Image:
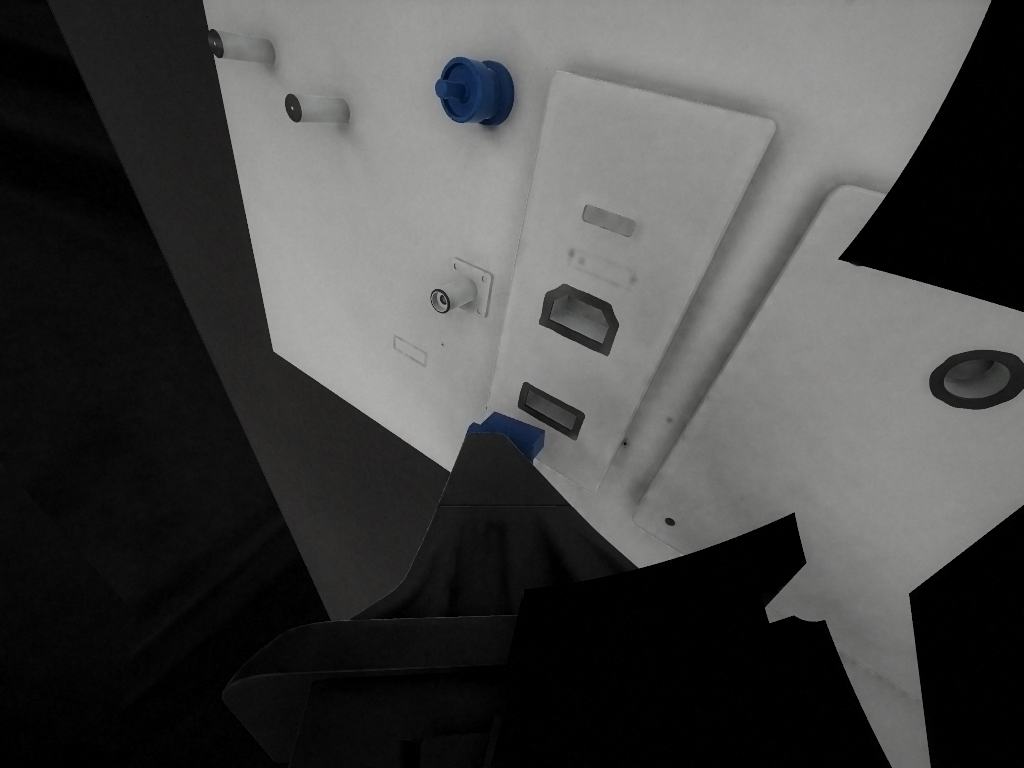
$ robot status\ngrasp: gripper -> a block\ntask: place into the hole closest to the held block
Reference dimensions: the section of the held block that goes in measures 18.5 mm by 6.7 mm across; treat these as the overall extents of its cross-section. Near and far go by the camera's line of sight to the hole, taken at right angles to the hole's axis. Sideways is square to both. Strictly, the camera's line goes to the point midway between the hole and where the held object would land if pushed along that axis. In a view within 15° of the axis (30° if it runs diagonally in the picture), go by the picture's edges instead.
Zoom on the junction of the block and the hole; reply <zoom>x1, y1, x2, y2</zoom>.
<zoom>480, 360, 610, 490</zoom>
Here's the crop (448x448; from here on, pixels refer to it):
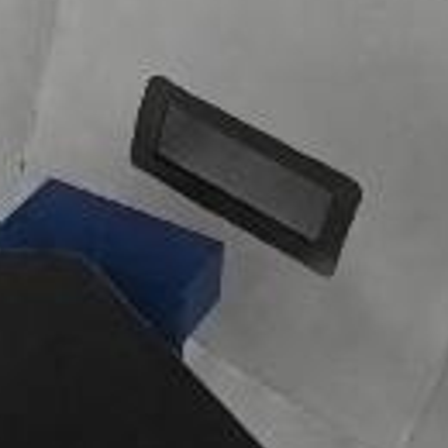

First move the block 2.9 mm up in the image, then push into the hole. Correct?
No. That move goes the wrong way. Turn the block 10.7° clockwise, as seen from its back end. Move the block 2.9 mm down in the image. Then push it straight in.

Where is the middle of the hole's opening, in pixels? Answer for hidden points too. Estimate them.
(239, 174)

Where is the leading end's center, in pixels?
(133, 236)

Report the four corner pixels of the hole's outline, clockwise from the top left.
(166, 100), (334, 194), (313, 248), (151, 156)

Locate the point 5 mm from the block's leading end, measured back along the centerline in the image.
(105, 266)

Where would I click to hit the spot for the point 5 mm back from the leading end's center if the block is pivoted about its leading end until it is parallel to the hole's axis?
(104, 265)

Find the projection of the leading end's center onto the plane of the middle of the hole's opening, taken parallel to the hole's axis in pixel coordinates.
(217, 155)

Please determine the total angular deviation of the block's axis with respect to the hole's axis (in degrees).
2.0
